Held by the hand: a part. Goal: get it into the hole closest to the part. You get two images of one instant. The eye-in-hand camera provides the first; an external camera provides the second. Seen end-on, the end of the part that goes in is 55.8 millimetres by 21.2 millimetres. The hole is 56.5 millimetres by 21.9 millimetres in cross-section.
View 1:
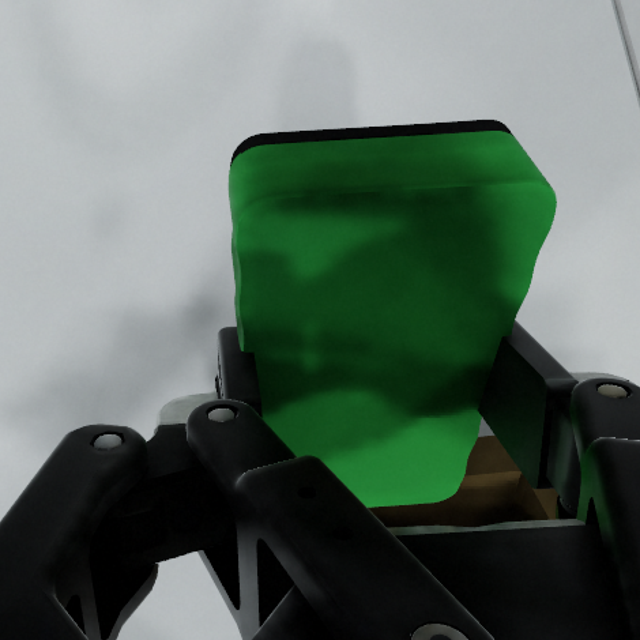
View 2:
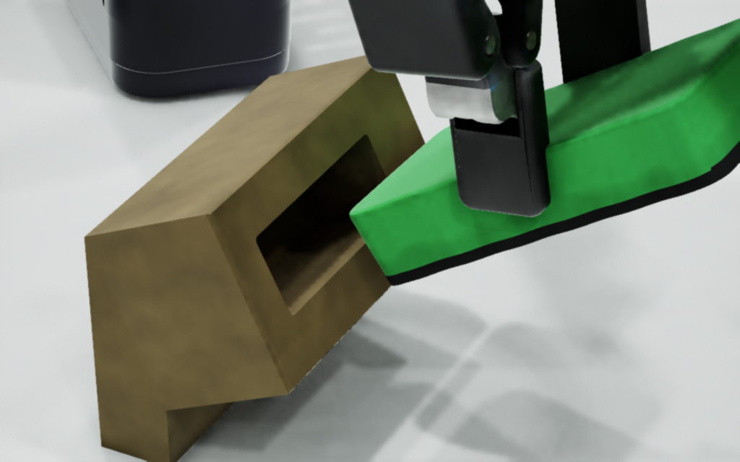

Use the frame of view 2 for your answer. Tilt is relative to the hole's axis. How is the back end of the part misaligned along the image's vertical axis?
Tilted up
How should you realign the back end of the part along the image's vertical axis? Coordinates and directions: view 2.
Tilt it down
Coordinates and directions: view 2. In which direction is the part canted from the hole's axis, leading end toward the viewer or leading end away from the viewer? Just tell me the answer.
away
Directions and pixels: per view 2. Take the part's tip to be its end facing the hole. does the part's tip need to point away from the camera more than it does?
no
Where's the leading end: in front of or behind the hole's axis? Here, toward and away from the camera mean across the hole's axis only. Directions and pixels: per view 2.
behind
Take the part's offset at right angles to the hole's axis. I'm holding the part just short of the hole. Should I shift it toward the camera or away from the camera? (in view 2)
I should shift it toward the camera.
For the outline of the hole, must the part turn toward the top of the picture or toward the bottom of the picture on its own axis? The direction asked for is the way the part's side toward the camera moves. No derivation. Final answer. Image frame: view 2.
down
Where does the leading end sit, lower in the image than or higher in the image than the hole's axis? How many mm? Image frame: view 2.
higher, 0.3 mm
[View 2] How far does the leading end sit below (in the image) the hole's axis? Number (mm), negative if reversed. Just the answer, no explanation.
-0.3
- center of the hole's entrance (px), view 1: [436, 512]
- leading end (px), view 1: [343, 475]
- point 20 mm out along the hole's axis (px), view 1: [445, 462]
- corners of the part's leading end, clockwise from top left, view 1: [250, 449], [423, 437], [443, 504], [257, 516]
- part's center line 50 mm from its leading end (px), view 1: [360, 353]
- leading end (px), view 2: [411, 207]
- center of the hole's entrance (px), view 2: [329, 222]
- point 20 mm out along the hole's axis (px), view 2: [395, 211]
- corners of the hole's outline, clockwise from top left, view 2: [254, 238], [366, 132], [399, 208], [291, 318]
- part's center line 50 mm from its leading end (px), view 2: [567, 153]
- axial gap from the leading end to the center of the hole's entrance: 7.2 mm
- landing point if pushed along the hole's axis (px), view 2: [388, 211]
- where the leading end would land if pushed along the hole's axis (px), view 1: [342, 492]
